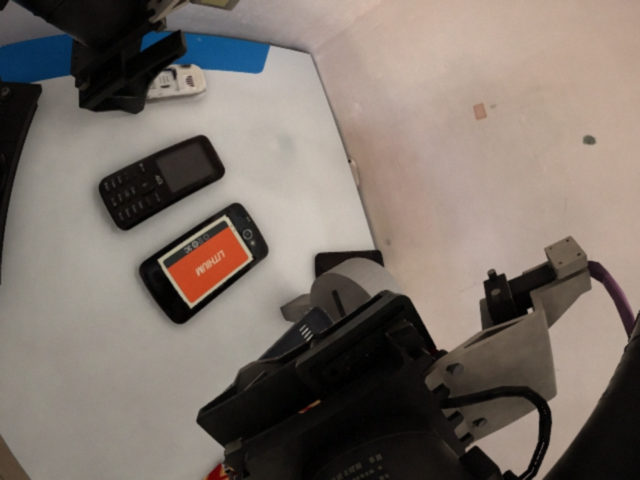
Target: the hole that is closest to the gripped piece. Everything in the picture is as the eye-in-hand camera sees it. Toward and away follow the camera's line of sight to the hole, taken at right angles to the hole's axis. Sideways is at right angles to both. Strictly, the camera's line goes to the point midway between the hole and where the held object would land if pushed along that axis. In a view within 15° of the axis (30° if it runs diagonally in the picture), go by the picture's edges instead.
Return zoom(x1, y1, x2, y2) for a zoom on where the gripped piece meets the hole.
zoom(280, 250, 390, 360)
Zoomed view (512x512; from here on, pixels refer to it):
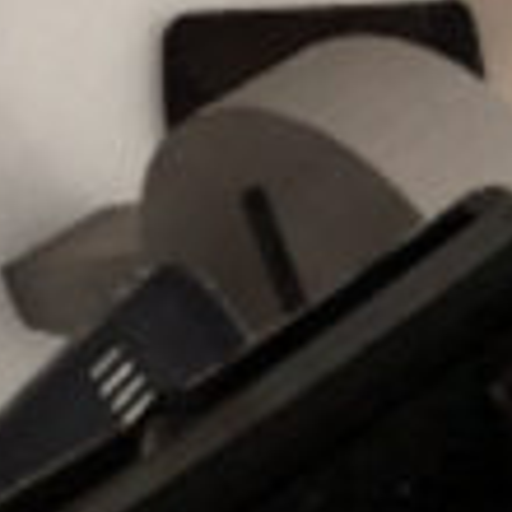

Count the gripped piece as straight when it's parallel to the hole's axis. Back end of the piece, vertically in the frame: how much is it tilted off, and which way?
10°, down

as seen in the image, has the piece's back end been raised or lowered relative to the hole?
it's been lowered.

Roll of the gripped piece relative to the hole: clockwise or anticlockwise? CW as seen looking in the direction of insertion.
anticlockwise

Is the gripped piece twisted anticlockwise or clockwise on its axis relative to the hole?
anticlockwise

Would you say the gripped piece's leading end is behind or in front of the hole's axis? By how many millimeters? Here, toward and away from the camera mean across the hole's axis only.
1.8 mm in front

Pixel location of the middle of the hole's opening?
(299, 317)

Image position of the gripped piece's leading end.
(252, 352)

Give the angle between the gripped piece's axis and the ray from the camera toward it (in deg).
59

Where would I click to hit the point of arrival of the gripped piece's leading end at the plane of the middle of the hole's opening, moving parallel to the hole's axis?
(303, 313)

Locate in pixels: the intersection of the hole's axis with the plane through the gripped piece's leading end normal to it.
(248, 356)
